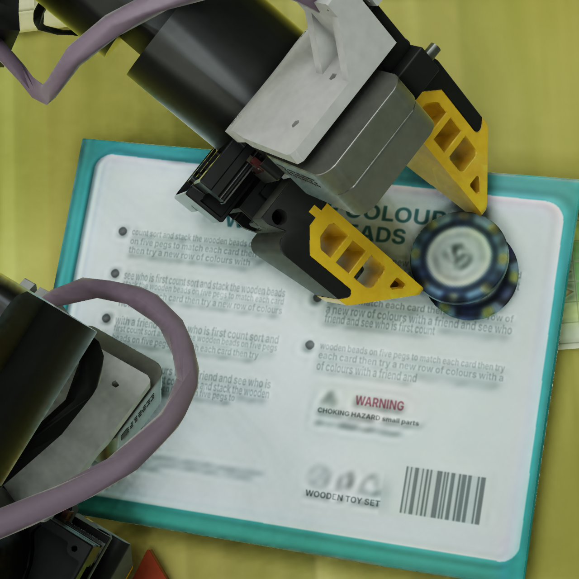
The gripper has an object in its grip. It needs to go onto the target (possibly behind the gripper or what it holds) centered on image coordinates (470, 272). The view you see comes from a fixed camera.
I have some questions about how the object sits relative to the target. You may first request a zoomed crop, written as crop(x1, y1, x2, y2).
crop(390, 170, 570, 350)
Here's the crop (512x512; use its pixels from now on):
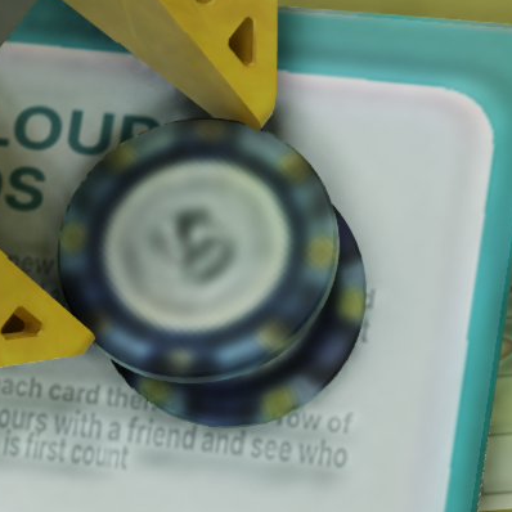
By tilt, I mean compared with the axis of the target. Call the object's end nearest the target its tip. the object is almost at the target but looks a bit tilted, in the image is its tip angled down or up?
its tip is angled down.
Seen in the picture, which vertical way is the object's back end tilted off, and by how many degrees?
Up, 12°
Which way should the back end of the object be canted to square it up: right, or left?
It should be canted right.
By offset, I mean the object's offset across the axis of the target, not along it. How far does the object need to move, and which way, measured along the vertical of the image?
3 mm toward the bottom
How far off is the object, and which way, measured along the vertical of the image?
3 mm toward the top
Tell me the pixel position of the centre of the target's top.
(228, 290)
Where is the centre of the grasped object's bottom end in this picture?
(198, 253)
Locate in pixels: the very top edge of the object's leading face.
(199, 125)
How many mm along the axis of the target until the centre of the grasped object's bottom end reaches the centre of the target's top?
Unclear from nearly end-on: roughly 0 to 45 mm. A side view would help.
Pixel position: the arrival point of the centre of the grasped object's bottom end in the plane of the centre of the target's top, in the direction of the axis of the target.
(200, 271)
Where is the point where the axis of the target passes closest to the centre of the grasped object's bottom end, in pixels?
(227, 272)
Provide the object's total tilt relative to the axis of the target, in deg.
14
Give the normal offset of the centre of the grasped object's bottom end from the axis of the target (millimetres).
5
